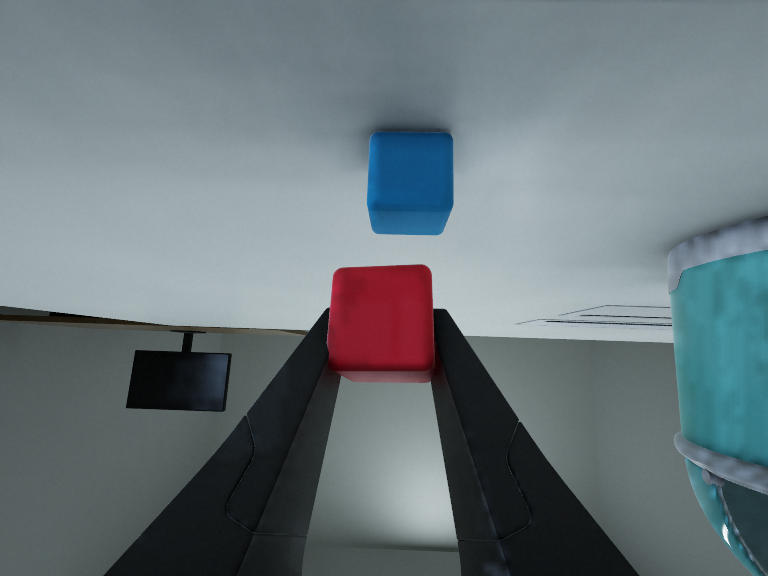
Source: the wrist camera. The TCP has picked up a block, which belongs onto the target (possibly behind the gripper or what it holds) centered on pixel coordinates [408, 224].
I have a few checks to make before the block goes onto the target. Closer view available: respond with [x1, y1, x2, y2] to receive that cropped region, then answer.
[230, 70, 630, 470]
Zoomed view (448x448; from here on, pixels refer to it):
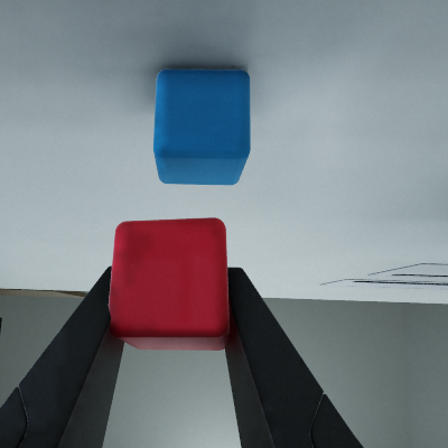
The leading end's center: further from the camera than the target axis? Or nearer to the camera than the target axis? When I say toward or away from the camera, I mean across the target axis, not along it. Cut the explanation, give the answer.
nearer
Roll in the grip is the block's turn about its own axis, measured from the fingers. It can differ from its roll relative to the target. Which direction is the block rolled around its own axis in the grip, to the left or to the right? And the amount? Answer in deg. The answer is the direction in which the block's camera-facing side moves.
6.9° left
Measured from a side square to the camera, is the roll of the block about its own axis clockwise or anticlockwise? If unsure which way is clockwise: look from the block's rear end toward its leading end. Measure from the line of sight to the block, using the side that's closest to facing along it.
anticlockwise
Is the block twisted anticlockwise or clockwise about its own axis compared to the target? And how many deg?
6.7° anticlockwise
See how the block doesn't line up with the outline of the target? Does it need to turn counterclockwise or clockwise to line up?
clockwise
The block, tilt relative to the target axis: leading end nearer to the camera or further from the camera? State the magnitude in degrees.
11.6° further
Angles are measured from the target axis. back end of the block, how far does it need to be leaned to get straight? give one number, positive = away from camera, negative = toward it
+11.6°
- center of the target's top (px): (199, 172)
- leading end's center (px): (176, 238)
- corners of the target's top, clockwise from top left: (154, 154), (249, 156), (237, 187), (160, 185)
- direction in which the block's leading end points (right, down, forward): [0.03, -0.93, 0.38]
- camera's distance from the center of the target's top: 11.5 cm
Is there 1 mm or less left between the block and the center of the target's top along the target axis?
no
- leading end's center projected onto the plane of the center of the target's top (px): (179, 153)
